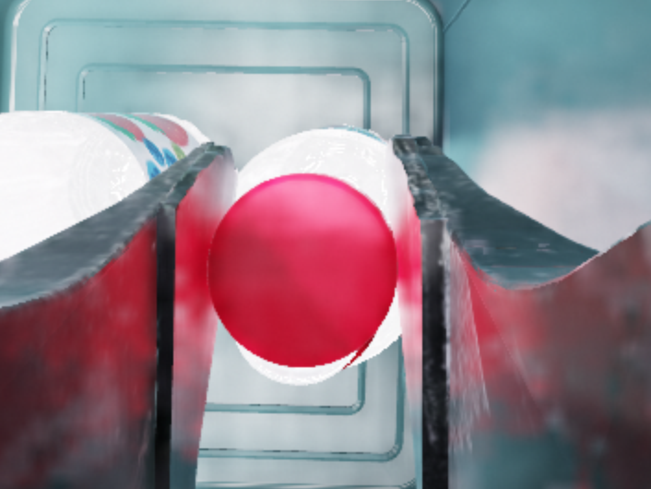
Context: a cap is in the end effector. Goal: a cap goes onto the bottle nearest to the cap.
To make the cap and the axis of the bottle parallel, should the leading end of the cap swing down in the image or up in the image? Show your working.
Leading end at (308, 261)
10 mm back along its center line: (303, 267)
If it were straight, that would be at (303, 273)
The difference has a component of 5.5 px up in the image
At about 6.12 px/mm, that's 5.5 / 6.12 = 0.9 mm
Its back end leans asin(0.9 / 10) = 5° that way, so its leading end points down in the image
Answer: Up
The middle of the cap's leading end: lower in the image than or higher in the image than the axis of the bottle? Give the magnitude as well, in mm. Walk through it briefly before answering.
Leading end at (308, 261), bottle at (298, 317)
Gap along the axis ≈ 3.2 mm
Pushed straight on, it lands at (310, 258)
Its miss has a component of 59.1 px up in the image
Scale that way ≈ 5.53 px/mm
Offset = 59.1 / 5.53 = 10.7 mm
Answer: Higher, 10.7 mm
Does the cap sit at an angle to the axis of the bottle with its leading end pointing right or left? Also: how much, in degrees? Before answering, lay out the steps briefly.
Leading end at (308, 261)
10 mm back along its center line: (303, 267)
If it were straight, that would be at (303, 273)
The difference has a component of 0.2 px left
At about 6.08 px/mm, that's 0.2 / 6.08 = 0.0 mm
Its back end leans asin(0.0 / 10) = 0° that way
Answer: 0°
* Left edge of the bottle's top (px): (229, 317)
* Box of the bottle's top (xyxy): [230, 248, 365, 385]
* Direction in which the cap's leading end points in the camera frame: [0.02, 0.12, 0.99]
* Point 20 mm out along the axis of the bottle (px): (285, 351)
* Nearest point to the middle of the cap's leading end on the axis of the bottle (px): (296, 322)
